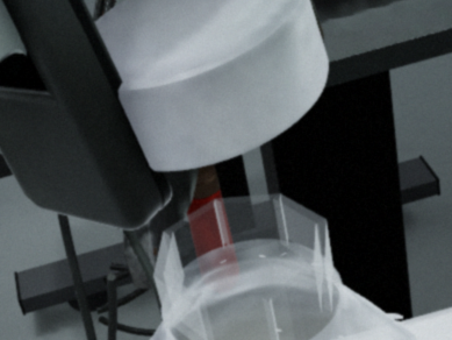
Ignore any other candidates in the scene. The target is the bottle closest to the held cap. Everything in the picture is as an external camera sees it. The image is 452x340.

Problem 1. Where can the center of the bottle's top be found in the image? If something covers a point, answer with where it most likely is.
[239, 247]
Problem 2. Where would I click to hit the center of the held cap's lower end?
[215, 102]
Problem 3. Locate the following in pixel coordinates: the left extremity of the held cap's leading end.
[103, 141]
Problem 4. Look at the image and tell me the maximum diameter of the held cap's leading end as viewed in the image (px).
240 px
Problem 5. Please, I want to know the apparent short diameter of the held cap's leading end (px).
114 px
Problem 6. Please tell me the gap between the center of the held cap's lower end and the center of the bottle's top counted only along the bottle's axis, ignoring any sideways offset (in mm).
21 mm
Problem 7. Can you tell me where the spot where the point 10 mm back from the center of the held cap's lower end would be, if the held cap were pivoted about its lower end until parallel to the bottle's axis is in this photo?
[200, 31]
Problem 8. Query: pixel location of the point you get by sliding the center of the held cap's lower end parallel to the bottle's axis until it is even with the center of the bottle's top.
[242, 234]
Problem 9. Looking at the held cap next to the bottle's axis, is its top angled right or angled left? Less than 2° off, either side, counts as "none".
Left
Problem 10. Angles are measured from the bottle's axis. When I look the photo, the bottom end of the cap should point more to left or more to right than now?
left
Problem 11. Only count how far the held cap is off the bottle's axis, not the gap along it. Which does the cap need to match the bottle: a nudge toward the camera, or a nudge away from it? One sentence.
It needs a nudge toward the camera.
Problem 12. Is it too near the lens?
No
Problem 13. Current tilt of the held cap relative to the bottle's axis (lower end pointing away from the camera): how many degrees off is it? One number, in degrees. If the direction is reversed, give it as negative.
-2
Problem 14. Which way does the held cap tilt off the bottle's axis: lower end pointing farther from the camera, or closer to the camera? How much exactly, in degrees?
Closer, 2°
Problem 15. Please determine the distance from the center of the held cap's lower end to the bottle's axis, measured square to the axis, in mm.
3 mm
